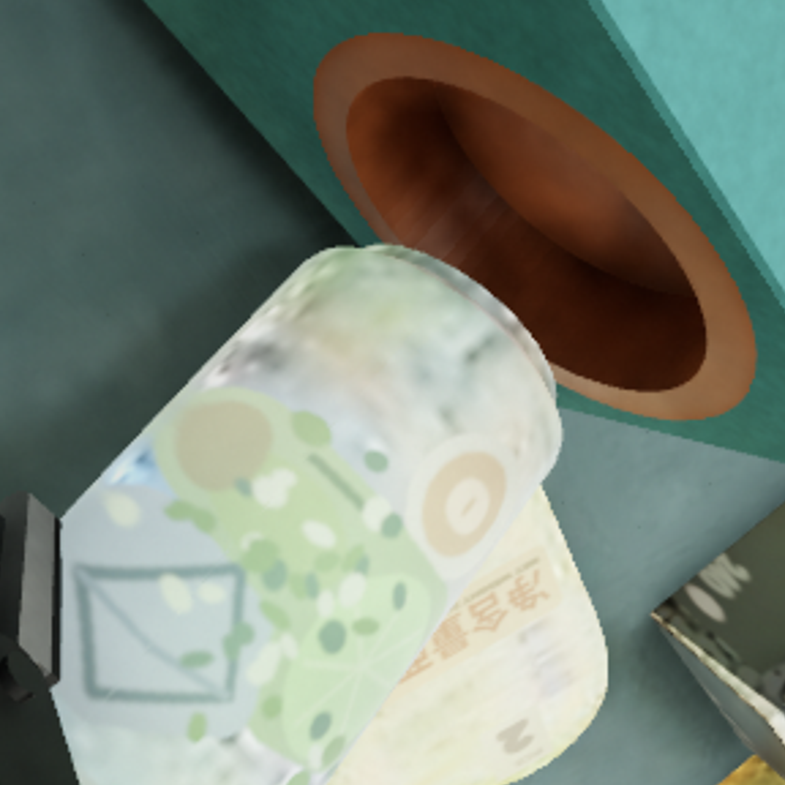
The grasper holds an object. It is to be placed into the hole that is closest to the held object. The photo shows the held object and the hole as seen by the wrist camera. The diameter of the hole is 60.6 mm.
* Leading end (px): (448, 338)
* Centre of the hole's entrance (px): (512, 249)
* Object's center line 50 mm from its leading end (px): (266, 560)
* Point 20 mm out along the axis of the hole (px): (424, 354)
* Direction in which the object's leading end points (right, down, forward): [0.61, -0.71, 0.35]
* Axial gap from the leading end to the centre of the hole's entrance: 5.4 mm
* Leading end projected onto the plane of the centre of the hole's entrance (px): (467, 315)
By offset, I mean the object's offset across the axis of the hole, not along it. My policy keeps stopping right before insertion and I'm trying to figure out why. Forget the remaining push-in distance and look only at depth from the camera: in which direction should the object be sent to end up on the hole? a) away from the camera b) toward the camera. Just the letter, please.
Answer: b
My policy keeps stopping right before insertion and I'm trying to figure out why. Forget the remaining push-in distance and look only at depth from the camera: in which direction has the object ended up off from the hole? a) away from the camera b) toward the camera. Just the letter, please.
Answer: a
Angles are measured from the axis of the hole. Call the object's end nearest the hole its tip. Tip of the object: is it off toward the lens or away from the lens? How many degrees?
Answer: Away from the lens, 9°
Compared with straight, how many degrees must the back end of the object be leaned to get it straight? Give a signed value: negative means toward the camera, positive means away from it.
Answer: +9°
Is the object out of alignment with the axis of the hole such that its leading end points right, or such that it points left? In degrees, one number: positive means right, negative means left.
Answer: 0
